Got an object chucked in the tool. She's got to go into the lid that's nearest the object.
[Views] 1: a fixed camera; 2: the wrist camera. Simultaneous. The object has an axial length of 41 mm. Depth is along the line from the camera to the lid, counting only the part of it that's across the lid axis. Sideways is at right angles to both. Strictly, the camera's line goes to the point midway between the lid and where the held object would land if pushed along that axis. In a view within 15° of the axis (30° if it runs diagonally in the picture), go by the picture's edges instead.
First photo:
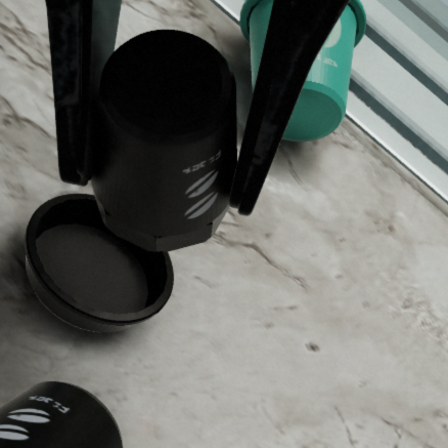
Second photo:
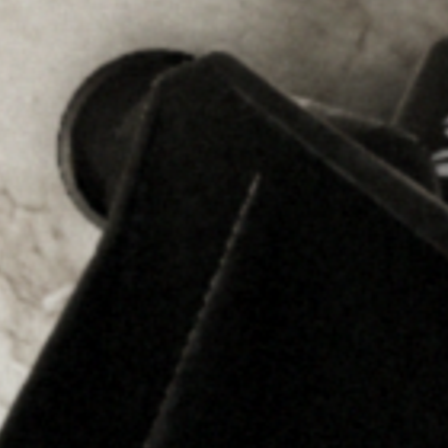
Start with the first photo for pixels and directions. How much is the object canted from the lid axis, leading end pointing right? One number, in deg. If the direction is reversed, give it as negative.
15
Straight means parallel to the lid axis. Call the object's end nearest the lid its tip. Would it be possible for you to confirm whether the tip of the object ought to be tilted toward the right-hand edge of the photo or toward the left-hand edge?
It ought to be tilted toward the left-hand edge.
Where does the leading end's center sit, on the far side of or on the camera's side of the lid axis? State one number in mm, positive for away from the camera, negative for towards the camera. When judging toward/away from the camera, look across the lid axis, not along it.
-0.4
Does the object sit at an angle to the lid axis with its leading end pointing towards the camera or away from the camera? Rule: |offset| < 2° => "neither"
Away
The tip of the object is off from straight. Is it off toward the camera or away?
away
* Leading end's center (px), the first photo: (163, 190)
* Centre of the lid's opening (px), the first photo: (102, 255)
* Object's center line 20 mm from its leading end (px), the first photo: (165, 140)
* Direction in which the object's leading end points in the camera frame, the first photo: [-0.09, 0.39, 0.92]
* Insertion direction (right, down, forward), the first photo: [-0.46, 0.53, 0.71]
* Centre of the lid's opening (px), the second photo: (157, 149)
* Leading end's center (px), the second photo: (182, 170)
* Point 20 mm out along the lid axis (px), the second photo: (182, 176)
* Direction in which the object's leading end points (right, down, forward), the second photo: [-0.71, -0.10, 0.70]
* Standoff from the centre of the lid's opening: 27.3 mm
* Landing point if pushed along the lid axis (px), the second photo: (147, 134)
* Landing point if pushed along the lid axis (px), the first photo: (114, 264)
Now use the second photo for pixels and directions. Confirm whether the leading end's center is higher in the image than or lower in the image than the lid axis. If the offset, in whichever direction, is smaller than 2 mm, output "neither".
Higher
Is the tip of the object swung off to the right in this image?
No.
